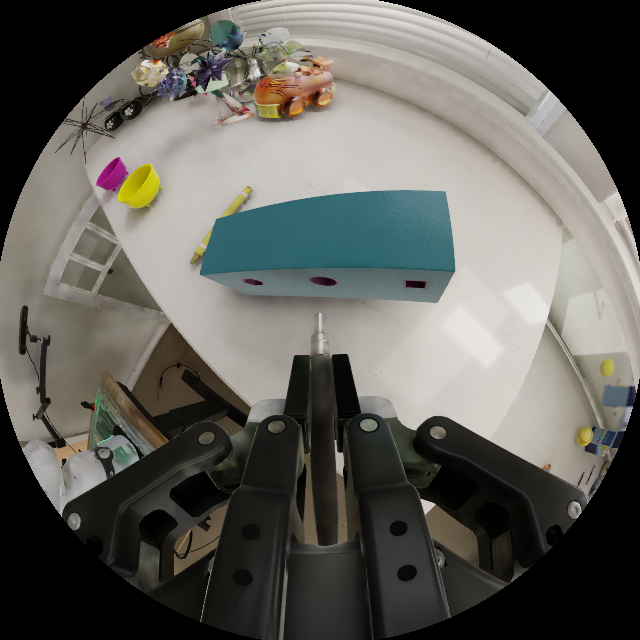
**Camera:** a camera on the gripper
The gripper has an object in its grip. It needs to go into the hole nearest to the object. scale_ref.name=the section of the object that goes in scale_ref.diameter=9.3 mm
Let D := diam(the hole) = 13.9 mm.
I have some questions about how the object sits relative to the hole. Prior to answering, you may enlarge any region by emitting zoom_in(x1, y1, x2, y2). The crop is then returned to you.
zoom_in(250, 250, 380, 380)
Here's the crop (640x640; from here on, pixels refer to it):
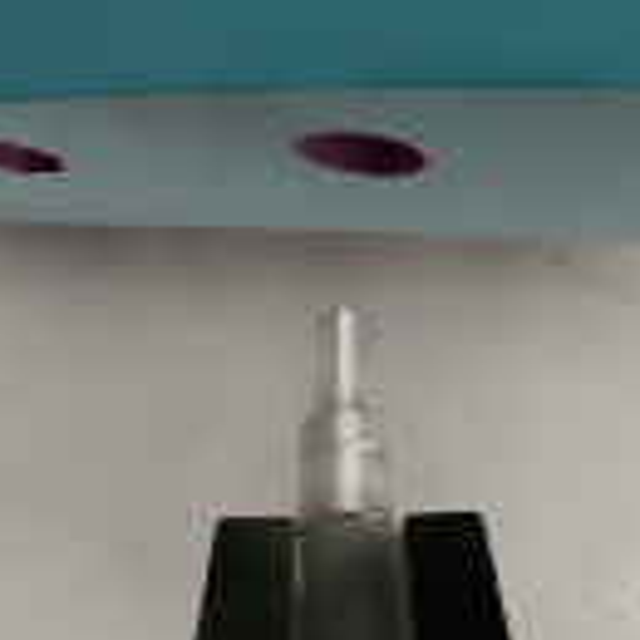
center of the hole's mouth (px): x=362, y=155
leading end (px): x=340, y=321
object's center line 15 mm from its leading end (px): x=345, y=459
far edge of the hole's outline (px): x=360, y=173
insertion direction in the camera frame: [0.13, -0.98, 0.13]
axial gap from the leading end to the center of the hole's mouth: 17.9 mm
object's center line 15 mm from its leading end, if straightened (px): x=321, y=466
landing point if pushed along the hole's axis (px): x=362, y=155

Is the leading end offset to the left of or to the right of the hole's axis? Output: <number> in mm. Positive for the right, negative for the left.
0.0

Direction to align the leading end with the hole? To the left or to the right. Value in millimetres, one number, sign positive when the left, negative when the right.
0.0

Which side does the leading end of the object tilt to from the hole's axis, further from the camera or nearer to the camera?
further

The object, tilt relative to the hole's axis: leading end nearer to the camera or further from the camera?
further

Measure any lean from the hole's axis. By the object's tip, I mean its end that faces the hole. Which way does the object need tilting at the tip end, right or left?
Right

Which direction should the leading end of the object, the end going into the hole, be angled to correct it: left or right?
right
